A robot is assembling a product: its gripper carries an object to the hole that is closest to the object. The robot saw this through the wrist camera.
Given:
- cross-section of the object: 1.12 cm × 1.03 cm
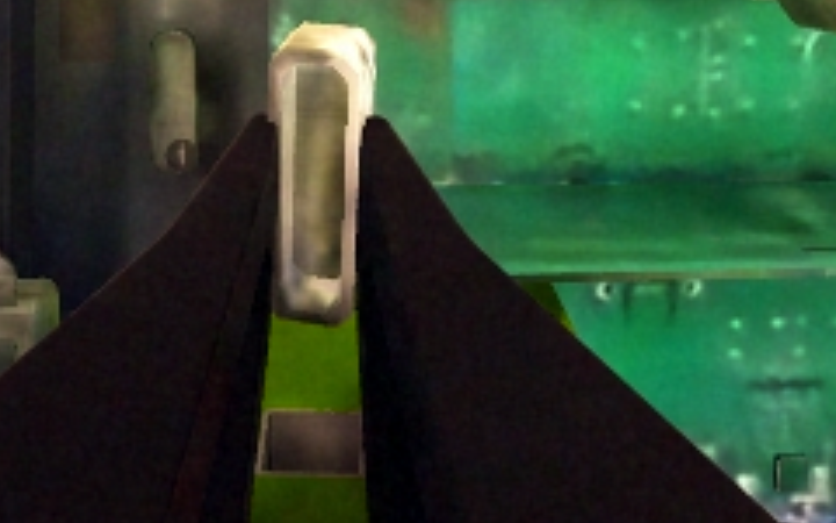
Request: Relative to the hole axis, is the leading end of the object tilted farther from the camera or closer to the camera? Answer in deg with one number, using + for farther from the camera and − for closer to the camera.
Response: 9
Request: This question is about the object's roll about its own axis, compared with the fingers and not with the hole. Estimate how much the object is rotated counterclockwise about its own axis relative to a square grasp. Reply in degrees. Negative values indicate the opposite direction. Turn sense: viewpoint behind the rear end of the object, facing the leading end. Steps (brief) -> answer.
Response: Across its leading end, its midline runs from [277, 292] to [356, 304]
Square in the fingers, that would run from [276, 297] to [357, 298]
So it's rolled about 13° clockwise
=> -13
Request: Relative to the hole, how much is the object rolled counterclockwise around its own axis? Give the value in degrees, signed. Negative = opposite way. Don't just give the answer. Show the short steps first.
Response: Across its leading end, its midline runs from [277, 292] to [356, 304]
Matched to the hole, that would run from [276, 296] to [357, 299]
So it's rolled about 11° clockwise
=> -11
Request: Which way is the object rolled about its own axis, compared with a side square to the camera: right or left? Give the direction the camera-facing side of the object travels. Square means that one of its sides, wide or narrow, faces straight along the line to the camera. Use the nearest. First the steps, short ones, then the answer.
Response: Across its leading end, its midline runs from [277, 292] to [356, 304]
Square to the camera, that would run from [276, 297] to [357, 298]
So it's rolled about 12° left
=> Left
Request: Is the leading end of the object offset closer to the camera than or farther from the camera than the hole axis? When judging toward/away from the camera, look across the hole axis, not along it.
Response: Farther
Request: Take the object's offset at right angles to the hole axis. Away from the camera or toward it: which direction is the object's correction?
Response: Toward the camera.
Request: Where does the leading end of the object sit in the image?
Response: [316, 298]
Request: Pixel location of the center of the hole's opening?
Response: [314, 441]
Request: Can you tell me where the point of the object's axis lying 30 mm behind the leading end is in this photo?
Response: [323, 80]
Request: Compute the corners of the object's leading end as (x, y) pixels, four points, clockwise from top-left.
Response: [287, 269], [363, 280], [348, 330], [266, 317]
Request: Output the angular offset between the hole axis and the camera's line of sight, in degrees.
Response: 56°
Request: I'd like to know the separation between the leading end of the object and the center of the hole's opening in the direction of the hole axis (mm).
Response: 16.3 mm
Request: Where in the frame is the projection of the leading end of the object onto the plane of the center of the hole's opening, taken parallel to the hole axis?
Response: [314, 420]
